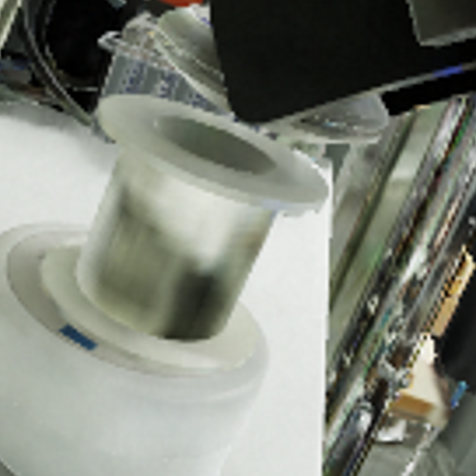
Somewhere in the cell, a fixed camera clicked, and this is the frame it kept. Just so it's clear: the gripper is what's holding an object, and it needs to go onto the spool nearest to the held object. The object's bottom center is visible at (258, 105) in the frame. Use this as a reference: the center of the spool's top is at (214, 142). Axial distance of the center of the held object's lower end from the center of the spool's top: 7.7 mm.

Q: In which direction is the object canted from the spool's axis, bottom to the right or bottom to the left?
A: Left
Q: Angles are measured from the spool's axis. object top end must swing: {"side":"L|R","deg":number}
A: {"side":"L","deg":3}
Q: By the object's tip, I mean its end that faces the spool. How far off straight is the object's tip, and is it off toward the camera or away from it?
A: 3°, away from the camera
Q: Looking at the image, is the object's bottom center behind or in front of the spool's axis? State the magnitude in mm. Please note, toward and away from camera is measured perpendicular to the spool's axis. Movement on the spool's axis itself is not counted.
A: Can't tell exactly from this view: probably between 4.0 mm in front and 7.0 mm behind. I'd look again from closer, or from another side.
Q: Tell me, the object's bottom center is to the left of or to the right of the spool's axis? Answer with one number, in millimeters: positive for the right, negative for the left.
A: 4.8
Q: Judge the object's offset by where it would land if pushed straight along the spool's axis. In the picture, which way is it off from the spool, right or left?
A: right
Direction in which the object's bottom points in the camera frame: [-0.43, 0.86, 0.27]
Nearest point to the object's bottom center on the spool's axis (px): (230, 101)
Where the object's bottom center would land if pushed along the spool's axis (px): (242, 145)
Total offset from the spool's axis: 7.1 mm
